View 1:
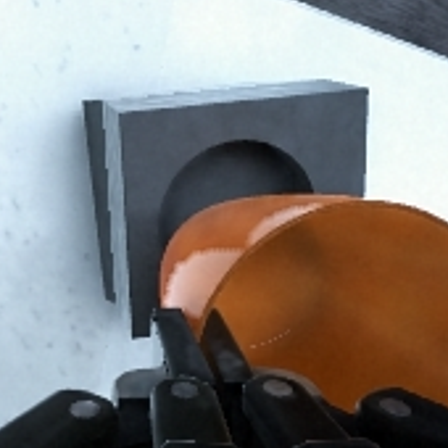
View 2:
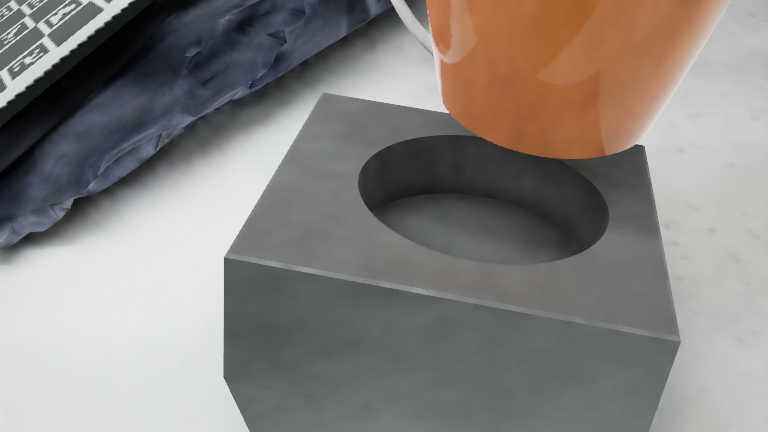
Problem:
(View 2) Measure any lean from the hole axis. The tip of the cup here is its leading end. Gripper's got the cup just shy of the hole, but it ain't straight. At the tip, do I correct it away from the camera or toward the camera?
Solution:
Toward

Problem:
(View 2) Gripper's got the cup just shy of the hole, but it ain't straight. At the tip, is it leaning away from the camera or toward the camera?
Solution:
Away

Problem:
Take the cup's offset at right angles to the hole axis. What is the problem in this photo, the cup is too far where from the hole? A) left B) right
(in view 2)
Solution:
B

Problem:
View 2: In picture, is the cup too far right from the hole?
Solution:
Yes

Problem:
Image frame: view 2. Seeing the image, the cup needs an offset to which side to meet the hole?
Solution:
The left

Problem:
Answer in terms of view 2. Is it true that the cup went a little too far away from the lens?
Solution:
Yes

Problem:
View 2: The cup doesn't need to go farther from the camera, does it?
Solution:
No, it doesn't.
